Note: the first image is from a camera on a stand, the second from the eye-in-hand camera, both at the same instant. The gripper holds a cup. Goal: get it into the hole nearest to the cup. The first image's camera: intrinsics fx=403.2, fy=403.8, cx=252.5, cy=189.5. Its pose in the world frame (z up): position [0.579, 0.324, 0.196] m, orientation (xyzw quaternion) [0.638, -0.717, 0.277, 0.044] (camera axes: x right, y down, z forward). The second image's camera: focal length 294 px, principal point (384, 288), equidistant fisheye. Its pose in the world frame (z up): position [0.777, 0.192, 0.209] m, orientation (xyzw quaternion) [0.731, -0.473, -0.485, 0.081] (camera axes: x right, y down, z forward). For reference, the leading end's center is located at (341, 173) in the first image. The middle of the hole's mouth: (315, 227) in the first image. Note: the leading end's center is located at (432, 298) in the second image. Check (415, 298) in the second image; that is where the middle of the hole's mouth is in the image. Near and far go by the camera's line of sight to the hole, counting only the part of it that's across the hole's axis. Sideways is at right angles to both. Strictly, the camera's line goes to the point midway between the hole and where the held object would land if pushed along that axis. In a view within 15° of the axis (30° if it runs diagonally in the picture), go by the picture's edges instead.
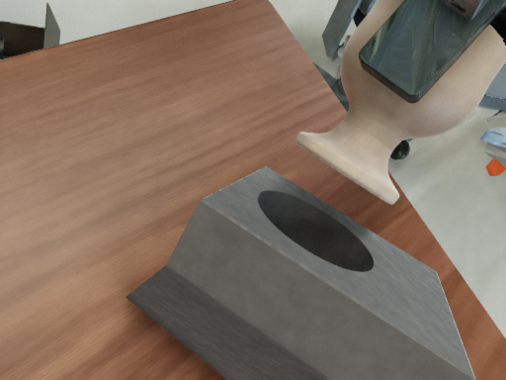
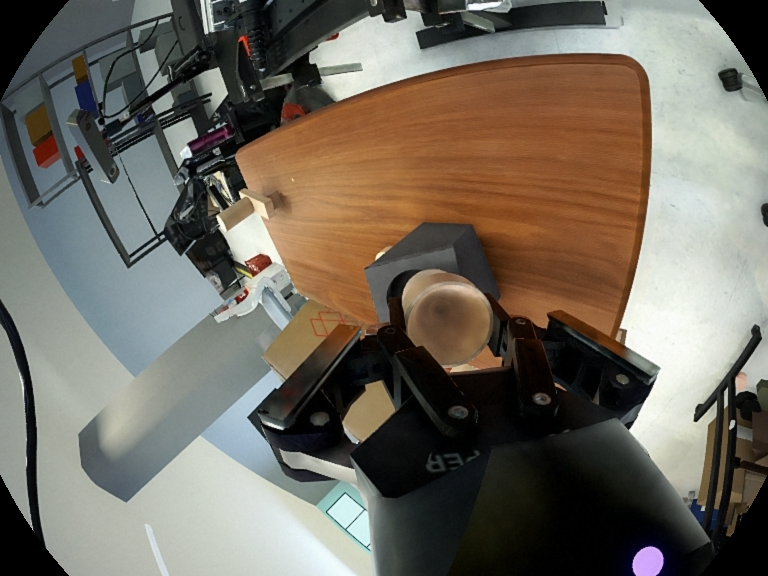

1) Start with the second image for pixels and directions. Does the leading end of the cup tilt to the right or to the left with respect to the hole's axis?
left
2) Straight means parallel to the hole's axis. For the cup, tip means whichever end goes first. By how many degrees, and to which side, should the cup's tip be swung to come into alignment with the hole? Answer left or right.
10 degrees, right
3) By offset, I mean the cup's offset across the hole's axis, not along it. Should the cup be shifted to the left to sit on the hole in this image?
Yes
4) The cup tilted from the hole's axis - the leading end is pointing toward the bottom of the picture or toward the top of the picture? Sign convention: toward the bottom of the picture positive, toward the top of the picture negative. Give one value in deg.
1
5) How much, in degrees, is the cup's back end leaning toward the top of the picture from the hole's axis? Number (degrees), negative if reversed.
1
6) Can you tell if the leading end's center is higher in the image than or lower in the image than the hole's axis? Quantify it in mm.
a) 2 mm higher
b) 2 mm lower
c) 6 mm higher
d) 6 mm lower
c
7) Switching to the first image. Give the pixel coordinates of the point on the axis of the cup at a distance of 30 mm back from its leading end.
(391, 100)
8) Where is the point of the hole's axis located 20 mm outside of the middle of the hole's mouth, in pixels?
(347, 177)
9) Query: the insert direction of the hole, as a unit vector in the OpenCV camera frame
[-0.47, 0.83, 0.31]
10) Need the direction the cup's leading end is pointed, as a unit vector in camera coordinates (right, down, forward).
[-0.54, 0.83, 0.14]
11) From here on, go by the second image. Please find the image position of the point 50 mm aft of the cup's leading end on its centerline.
(446, 321)
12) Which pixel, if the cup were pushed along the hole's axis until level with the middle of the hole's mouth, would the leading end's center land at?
(432, 292)
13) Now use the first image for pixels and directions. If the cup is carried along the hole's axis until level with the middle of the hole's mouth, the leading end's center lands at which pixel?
(315, 214)
